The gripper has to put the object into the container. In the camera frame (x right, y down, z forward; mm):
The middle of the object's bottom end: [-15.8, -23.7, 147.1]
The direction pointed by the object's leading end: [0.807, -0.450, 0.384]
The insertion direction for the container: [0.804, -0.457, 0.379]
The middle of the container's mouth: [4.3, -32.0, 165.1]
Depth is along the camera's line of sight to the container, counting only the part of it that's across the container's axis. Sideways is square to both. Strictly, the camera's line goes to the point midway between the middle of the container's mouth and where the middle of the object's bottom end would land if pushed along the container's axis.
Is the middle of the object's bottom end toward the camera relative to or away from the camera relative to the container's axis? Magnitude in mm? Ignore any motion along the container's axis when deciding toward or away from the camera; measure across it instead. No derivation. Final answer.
toward, 7.7 mm
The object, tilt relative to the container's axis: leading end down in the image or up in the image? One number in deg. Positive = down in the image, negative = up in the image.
0
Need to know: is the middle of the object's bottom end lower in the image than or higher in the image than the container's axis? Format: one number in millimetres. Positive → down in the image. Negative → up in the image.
-4.2
